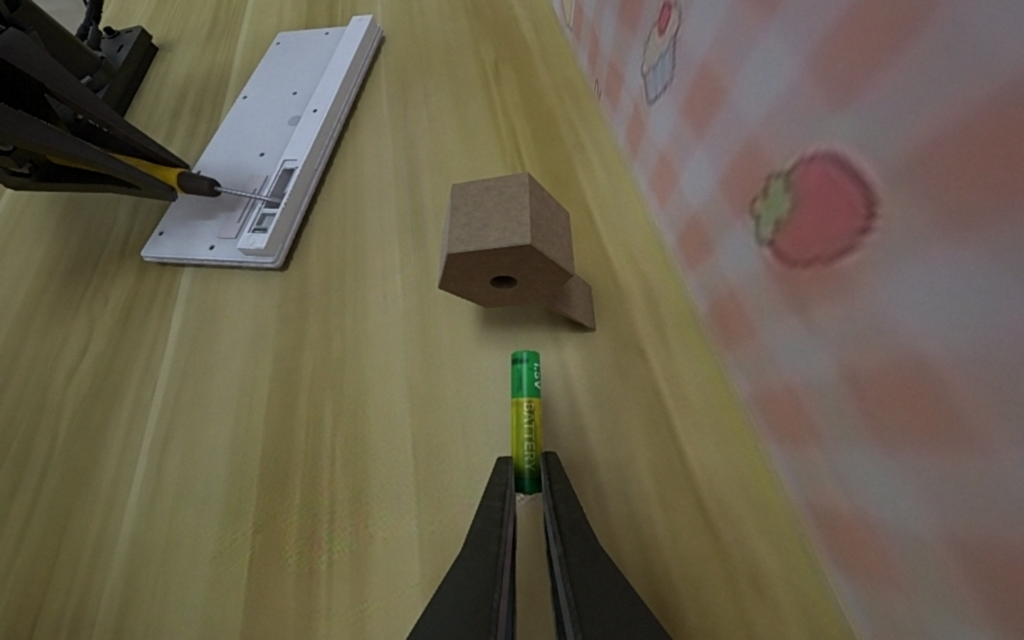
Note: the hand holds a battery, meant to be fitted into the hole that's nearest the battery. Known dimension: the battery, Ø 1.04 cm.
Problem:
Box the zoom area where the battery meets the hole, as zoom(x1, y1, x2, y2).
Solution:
zoom(400, 270, 660, 530)
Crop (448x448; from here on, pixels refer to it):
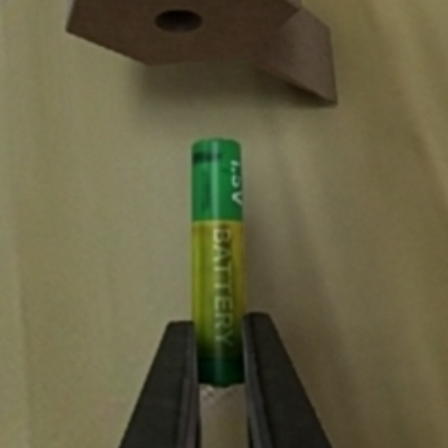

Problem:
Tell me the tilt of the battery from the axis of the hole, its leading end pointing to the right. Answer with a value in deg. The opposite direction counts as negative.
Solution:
0.3
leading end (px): [215, 143]
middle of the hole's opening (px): [178, 21]
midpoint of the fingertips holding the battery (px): [218, 336]
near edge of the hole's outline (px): [177, 9]
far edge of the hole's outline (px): [179, 32]
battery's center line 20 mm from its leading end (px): [217, 243]
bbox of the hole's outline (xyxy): [154, 9, 203, 32]
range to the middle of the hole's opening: 12.1 cm
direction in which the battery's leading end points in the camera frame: [0.00, -0.94, 0.34]
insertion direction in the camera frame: [-0.01, -0.94, 0.35]
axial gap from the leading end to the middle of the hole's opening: 30 mm
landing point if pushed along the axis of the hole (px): [212, 16]
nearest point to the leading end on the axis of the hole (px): [178, 146]
